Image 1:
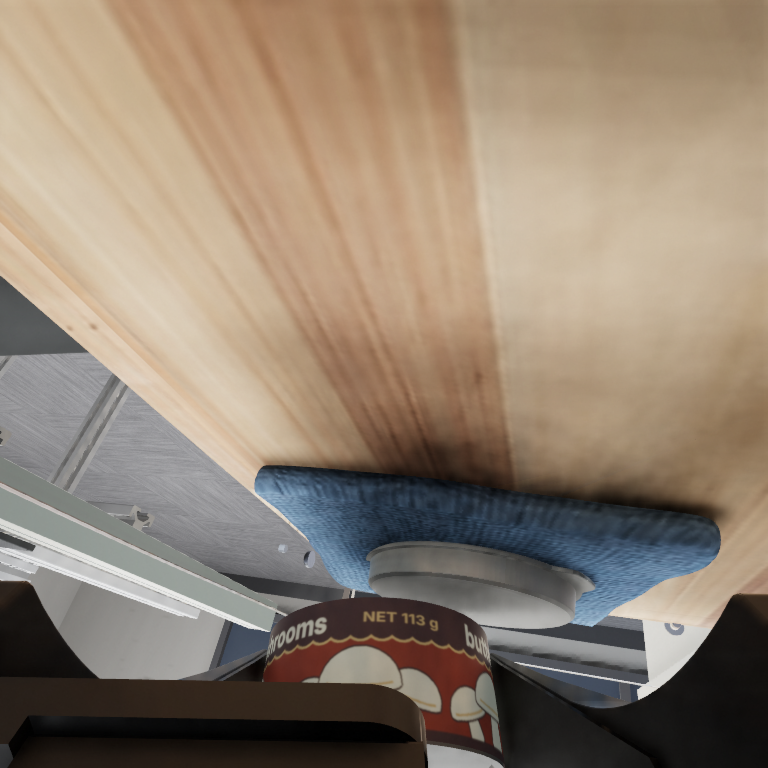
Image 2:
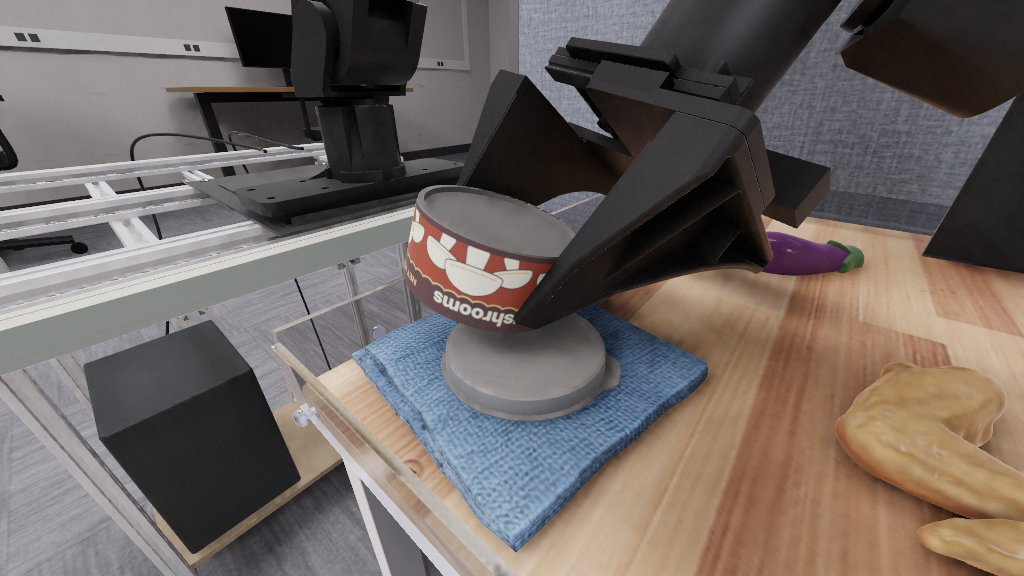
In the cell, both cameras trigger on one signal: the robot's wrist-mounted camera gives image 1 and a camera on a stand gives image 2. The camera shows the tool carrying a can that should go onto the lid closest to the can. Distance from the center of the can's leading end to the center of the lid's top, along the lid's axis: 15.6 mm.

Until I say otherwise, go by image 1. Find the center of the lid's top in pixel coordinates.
(466, 604)
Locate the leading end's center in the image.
(378, 645)
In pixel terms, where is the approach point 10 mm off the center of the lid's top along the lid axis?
(463, 640)
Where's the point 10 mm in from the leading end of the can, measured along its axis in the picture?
(377, 683)
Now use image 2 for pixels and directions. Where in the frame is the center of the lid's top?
(525, 340)
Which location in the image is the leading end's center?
(483, 283)
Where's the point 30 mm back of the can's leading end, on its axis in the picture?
(503, 217)
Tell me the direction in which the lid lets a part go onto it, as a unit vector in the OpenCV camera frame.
[0.00, 0.88, 0.48]
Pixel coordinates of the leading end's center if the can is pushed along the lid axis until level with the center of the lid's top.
(484, 315)
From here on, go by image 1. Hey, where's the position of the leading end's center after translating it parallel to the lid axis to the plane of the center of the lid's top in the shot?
(387, 591)
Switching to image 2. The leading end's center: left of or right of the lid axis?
left
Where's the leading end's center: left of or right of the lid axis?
left
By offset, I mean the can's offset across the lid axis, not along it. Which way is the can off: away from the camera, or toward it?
away
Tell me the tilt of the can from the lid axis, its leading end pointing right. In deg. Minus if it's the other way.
-17.1
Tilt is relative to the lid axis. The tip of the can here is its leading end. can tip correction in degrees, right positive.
17.1
